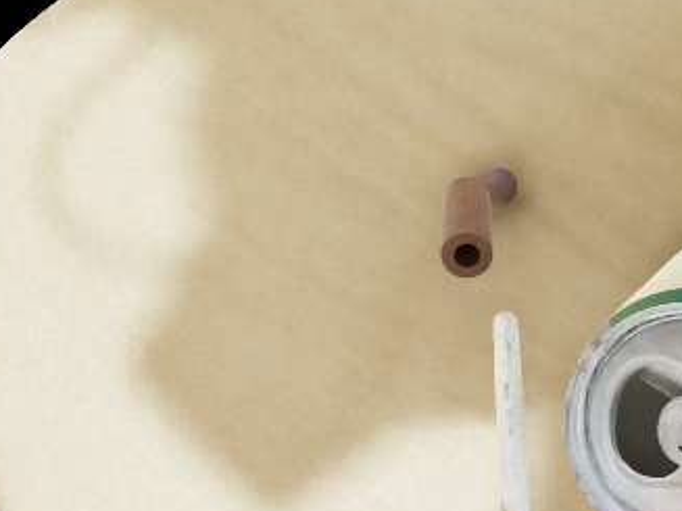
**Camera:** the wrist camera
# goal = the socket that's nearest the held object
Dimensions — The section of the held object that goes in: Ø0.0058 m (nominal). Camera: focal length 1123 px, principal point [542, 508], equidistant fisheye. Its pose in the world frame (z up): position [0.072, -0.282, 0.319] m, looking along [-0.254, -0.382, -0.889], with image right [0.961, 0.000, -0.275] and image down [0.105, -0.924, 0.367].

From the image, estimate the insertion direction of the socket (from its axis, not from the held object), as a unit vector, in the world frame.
[-0.32, 0.30, -0.90]

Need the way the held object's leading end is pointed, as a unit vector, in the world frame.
[-0.31, 0.30, -0.90]

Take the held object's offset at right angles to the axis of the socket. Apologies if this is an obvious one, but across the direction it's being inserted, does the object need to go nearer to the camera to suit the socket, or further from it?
nearer

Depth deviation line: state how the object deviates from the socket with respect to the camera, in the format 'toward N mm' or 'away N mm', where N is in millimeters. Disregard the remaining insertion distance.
away 11.7 mm

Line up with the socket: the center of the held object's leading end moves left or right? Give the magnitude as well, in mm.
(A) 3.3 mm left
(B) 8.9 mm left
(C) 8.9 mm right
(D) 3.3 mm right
B

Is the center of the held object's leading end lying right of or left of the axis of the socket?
Right
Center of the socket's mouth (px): [466, 255]
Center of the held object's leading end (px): [505, 322]
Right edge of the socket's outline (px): [480, 255]
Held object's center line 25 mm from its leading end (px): [507, 378]
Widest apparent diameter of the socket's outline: 27 px
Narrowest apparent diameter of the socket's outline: 24 px
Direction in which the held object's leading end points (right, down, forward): [-0.05, -0.64, 0.77]
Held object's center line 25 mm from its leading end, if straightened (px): [508, 377]
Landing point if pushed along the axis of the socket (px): [503, 295]
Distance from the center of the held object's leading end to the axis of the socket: 14.8 mm
